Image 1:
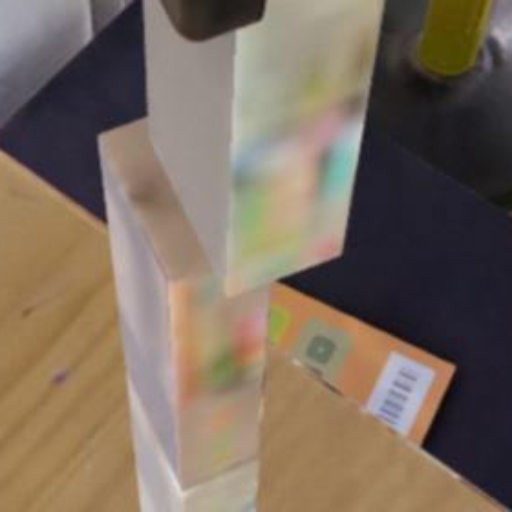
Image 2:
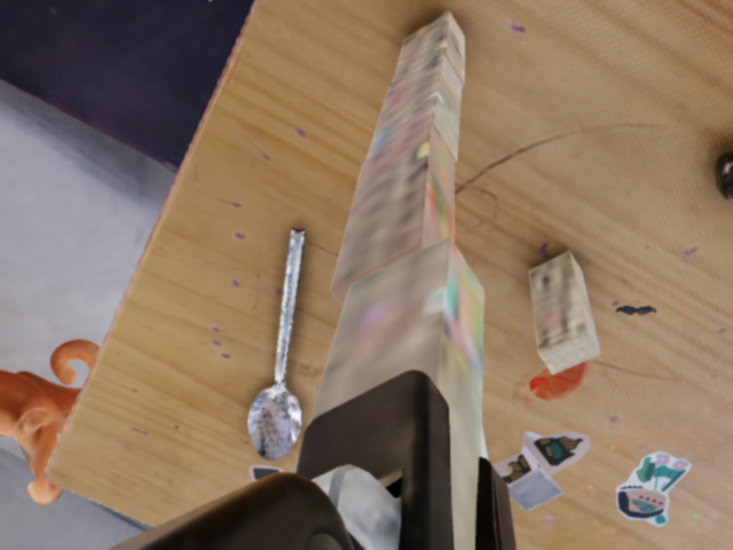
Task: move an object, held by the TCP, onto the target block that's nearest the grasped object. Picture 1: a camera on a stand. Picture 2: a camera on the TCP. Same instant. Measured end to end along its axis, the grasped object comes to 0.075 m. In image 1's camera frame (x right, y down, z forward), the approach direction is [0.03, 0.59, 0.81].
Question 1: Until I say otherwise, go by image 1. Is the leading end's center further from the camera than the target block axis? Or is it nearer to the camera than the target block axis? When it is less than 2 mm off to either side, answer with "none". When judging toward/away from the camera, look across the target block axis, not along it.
nearer

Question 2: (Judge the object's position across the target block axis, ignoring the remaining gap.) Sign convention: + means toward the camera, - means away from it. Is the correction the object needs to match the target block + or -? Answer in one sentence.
The correction is -.

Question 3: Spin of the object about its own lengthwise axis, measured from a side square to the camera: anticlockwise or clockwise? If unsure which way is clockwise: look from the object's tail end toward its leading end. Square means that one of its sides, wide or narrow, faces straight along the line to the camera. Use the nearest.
anticlockwise

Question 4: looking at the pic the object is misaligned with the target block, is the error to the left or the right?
to the right

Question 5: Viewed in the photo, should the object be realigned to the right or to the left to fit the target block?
Left
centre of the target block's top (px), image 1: (184, 186)
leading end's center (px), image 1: (242, 194)
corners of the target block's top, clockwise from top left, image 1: (94, 132), (198, 94), (279, 242), (169, 286)
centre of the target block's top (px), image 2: (391, 292)
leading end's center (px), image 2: (416, 287)
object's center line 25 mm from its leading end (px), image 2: (406, 358)
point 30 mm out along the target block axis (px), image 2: (378, 375)
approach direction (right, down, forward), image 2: [0.11, -0.52, 0.85]
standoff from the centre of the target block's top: 10 mm
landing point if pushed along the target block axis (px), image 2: (418, 263)
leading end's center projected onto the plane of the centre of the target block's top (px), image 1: (240, 235)

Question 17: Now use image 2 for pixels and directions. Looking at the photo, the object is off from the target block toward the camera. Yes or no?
Yes

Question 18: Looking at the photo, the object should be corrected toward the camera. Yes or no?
No

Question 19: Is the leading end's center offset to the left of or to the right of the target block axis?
right
